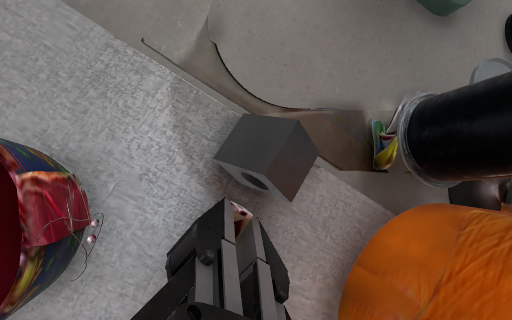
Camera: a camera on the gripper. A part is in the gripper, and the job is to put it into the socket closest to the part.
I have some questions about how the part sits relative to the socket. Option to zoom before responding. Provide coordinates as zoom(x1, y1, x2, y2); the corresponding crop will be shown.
zoom(200, 140, 300, 240)
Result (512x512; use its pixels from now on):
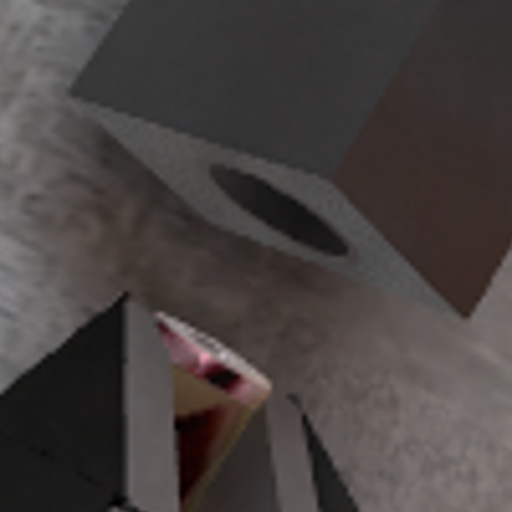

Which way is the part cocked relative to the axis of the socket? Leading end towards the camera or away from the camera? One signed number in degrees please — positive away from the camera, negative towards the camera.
-11.4

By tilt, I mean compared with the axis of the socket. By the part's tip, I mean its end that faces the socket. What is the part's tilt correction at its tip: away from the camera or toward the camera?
The tip needs 11.4° away from the camera.

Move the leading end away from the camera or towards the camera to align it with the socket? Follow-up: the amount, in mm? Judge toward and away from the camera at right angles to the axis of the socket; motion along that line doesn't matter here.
Unclear from this view: somewhere between 14.0 mm towards and 1.0 mm towards. I'd look again from closer, or from another side.

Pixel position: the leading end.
(211, 345)

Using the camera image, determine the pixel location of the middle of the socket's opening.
(277, 210)

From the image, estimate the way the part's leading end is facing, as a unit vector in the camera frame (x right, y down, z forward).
[0.53, -0.85, 0.08]

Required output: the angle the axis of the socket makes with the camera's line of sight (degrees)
77.7

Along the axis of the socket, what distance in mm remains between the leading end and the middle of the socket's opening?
17.4 mm

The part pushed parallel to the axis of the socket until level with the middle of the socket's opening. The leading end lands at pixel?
(286, 223)

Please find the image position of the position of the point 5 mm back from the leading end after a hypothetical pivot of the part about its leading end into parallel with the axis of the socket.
(189, 381)
